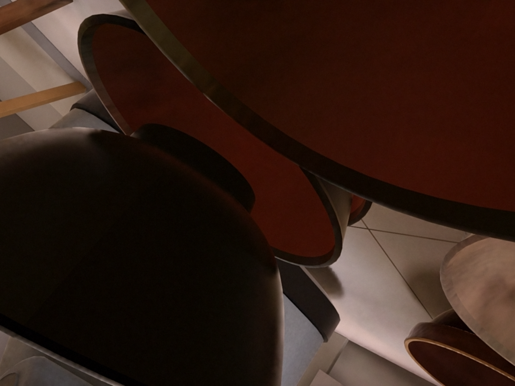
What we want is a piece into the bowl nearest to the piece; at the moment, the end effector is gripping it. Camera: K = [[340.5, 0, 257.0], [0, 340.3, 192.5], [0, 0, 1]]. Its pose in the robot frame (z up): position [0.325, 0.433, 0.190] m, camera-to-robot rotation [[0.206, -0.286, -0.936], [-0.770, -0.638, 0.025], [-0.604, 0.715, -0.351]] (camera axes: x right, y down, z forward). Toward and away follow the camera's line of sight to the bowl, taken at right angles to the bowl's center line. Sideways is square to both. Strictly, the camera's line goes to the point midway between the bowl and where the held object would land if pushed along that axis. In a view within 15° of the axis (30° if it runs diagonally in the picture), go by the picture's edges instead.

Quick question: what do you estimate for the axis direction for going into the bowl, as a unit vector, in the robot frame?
[0.00, 0.00, -1.00]
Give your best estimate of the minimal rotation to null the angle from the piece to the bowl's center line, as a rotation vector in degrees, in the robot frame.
[-10, -2, 0]
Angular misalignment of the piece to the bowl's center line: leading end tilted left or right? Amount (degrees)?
left, 9°
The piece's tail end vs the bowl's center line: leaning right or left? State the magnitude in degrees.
right, 9°
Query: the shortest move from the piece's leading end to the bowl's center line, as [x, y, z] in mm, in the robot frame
[-6.3, -0.2, 0.0]
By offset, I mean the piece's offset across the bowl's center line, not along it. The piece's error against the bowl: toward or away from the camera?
Toward
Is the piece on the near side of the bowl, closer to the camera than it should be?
Yes
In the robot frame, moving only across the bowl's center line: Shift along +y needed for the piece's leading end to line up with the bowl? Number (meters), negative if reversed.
-0.0002
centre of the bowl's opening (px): (203, 168)
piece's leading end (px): (196, 170)
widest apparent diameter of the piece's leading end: 139 px
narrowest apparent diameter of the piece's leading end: 48 px
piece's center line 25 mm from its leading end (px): (158, 226)
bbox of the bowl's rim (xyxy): [84, 23, 333, 264]
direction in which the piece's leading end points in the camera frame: [0.45, -0.81, 0.38]
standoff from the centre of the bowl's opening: 0.0044 m
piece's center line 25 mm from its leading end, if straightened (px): (148, 220)
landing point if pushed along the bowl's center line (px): (204, 162)
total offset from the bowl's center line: 0.0063 m
